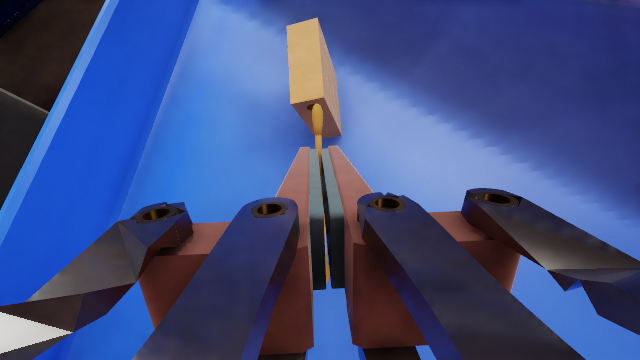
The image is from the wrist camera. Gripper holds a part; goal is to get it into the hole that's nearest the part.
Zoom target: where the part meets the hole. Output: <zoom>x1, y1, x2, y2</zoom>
<zoom>270, 70, 380, 180</zoom>
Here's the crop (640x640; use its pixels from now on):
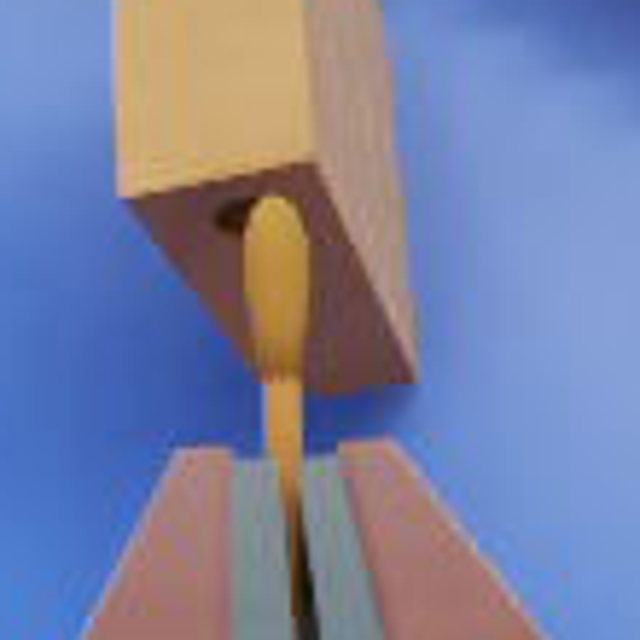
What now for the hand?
Swing the part's back end 15.4° nearer to the camera, pivoting on its leading end. Move the part 1.7 mm to the left and 8.6 mm further from the camera. Then guide it straight in.
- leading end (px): (273, 197)
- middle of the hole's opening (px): (252, 217)
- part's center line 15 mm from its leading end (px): (282, 403)
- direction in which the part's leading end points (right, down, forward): [-0.04, -1.00, -0.04]
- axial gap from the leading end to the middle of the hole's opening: 3.2 mm
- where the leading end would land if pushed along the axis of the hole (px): (270, 157)
